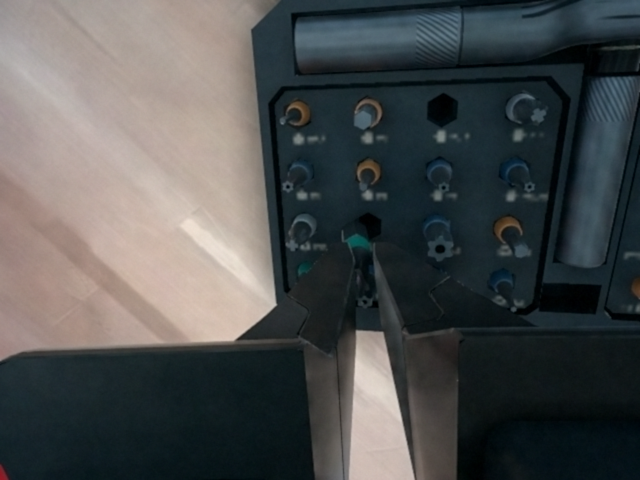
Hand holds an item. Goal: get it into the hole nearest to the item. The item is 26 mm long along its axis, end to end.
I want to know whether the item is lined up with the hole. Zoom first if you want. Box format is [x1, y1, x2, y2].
[300, 220, 420, 340]
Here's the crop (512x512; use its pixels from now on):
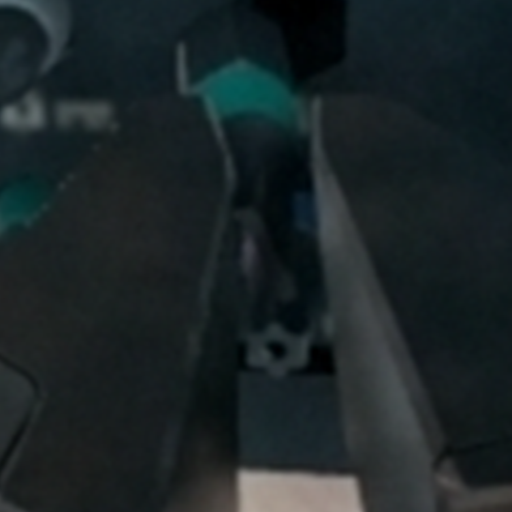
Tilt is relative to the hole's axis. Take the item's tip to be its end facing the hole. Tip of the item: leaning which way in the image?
Left
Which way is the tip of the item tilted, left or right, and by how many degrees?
Left, 11 degrees
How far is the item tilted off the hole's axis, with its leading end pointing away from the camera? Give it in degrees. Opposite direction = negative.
-1
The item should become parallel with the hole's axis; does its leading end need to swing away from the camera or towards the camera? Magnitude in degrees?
Away, 1°
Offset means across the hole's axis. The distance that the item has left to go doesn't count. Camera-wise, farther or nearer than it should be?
Farther
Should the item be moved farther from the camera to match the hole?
No
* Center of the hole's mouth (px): (290, 27)
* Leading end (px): (228, 49)
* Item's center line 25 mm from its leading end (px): (267, 248)
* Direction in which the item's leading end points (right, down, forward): [-0.01, -0.43, 0.90]
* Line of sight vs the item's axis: 25°
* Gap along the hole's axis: 1.3 mm
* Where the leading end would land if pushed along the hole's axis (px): (231, 42)
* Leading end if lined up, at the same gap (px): (289, 34)
